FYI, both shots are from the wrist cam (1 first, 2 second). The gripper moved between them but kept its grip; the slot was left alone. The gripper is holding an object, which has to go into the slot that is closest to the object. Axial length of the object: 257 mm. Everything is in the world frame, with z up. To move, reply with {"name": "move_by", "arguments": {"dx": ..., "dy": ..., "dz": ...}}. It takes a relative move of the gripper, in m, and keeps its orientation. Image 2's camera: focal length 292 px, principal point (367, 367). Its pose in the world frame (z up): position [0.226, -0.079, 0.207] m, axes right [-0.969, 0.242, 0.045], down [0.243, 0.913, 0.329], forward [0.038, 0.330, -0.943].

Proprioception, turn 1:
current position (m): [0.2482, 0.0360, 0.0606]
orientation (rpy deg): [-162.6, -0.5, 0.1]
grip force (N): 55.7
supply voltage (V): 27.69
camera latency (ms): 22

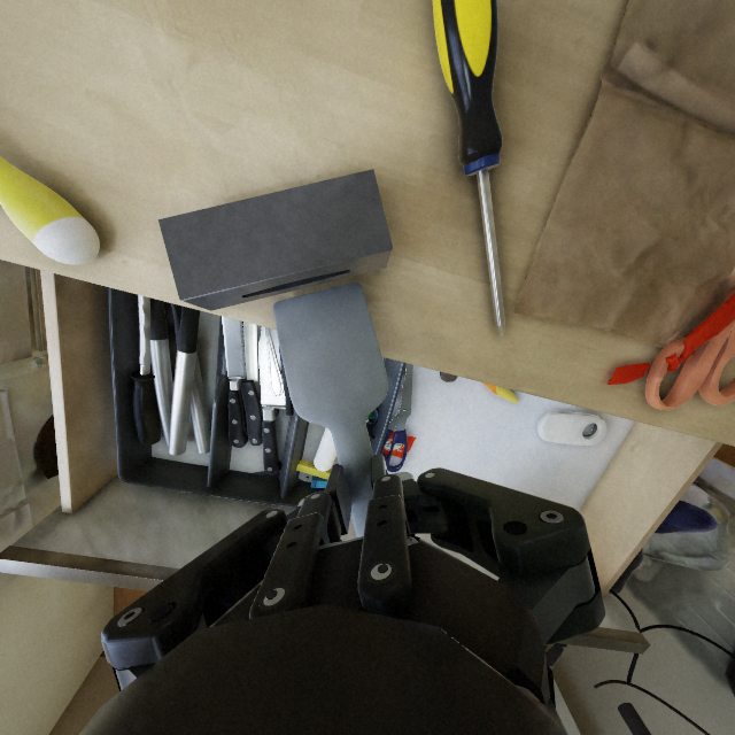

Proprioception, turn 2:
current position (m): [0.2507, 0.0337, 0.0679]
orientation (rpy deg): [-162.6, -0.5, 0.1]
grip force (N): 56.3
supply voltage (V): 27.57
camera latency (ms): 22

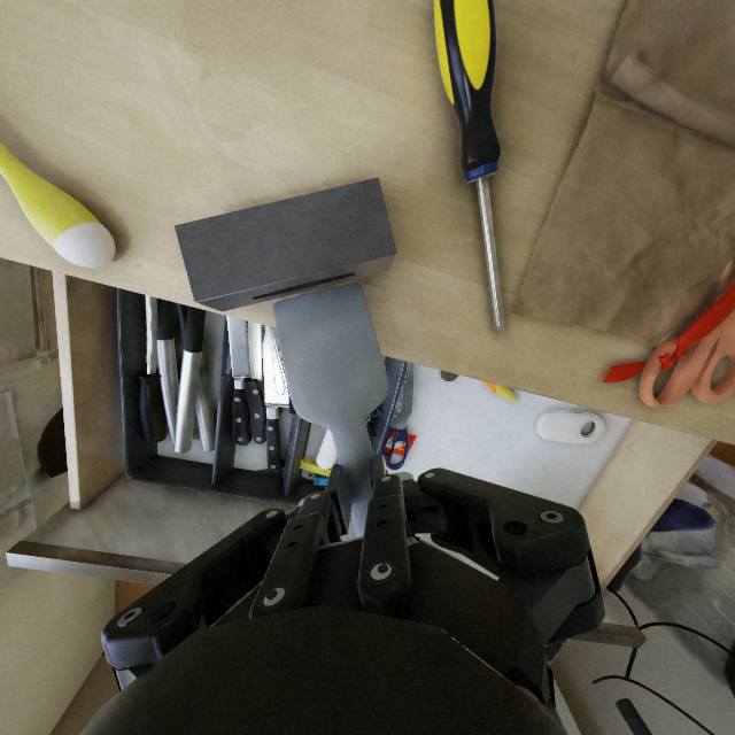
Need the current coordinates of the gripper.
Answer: [0.2507, 0.0337, 0.0679]
